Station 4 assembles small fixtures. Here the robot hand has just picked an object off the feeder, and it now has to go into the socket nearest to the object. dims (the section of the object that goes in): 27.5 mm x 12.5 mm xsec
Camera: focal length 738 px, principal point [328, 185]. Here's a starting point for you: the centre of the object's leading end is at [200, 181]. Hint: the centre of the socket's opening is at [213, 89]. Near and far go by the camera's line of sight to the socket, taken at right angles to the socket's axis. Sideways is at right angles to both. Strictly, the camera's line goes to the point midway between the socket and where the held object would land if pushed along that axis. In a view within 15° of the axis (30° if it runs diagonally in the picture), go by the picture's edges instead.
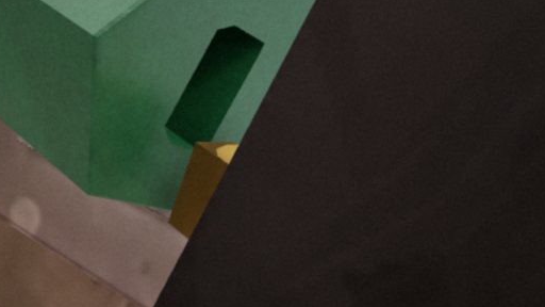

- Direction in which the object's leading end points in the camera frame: [-0.72, -0.48, 0.51]
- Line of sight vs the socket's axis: 49.7°
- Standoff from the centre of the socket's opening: 11.8 mm
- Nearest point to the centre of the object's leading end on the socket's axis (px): [244, 110]
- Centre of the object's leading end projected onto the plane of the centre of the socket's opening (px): [170, 159]
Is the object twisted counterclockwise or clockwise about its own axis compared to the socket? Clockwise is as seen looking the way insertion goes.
Counterclockwise
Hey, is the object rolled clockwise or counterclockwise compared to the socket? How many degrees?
Counterclockwise, 14.0°
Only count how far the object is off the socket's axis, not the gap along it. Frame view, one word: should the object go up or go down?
up
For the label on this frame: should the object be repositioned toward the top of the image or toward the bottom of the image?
Top
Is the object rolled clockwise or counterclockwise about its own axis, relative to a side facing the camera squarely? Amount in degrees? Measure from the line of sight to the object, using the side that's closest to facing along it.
Counterclockwise, 28.0°
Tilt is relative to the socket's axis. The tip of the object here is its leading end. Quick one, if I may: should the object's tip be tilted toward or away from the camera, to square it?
Toward
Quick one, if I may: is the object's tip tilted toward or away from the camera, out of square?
Away
